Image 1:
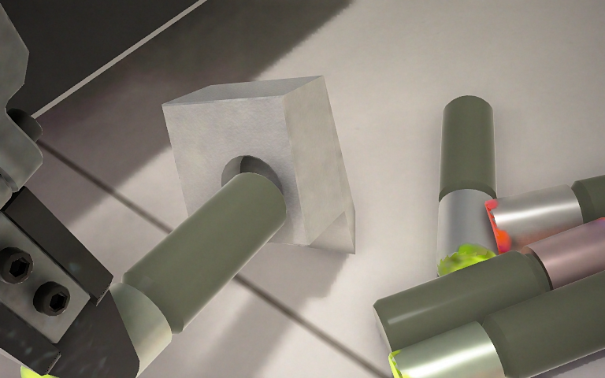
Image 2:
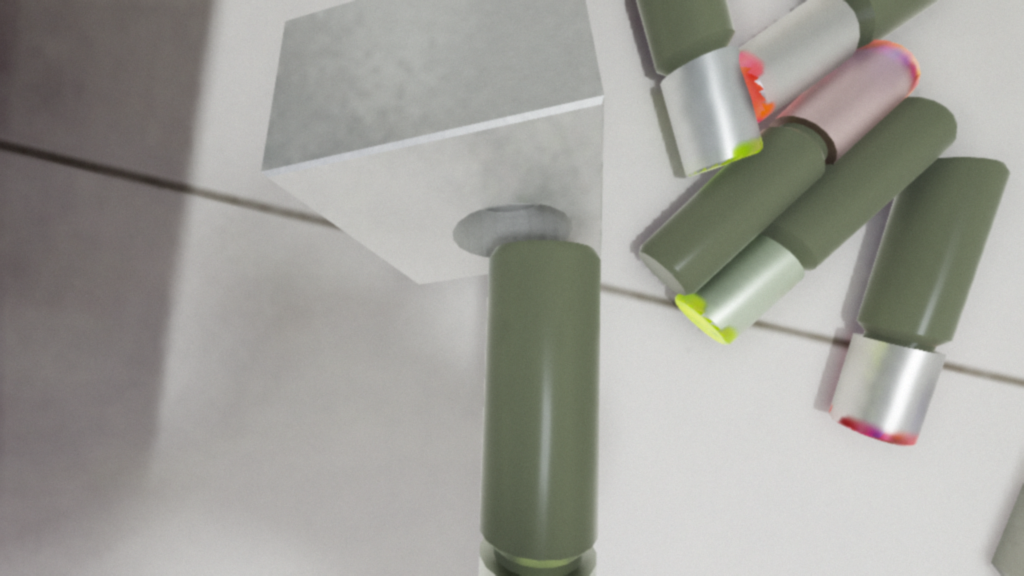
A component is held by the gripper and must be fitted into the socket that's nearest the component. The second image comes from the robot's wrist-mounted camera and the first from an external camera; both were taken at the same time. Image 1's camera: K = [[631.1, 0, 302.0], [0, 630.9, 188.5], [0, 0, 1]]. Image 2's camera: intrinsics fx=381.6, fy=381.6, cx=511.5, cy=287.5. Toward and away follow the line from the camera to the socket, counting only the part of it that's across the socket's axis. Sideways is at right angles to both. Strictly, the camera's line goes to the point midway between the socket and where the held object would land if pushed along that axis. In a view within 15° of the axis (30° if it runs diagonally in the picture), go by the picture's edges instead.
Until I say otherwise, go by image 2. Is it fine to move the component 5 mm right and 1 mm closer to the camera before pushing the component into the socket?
Not yet. That move goes the wrong way. Swing the component's back end 7° right and 13° closer to the camera, pivoting on its leading end. Shift the component 5 mm left and 1 mm closer to the camera. Then push it straight in.
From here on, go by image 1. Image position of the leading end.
[261, 198]
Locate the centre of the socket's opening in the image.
[251, 189]
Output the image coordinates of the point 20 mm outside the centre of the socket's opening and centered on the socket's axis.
[214, 215]
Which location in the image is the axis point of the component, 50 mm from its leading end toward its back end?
[142, 312]
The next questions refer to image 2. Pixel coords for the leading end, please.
[544, 250]
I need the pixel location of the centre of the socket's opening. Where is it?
[512, 234]
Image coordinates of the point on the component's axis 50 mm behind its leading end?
[537, 544]
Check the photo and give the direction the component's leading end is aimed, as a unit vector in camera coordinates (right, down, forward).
[0.03, -1.00, 0.09]
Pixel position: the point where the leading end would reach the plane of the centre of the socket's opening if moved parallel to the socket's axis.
[542, 233]
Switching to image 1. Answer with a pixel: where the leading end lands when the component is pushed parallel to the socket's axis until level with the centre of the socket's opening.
[267, 193]
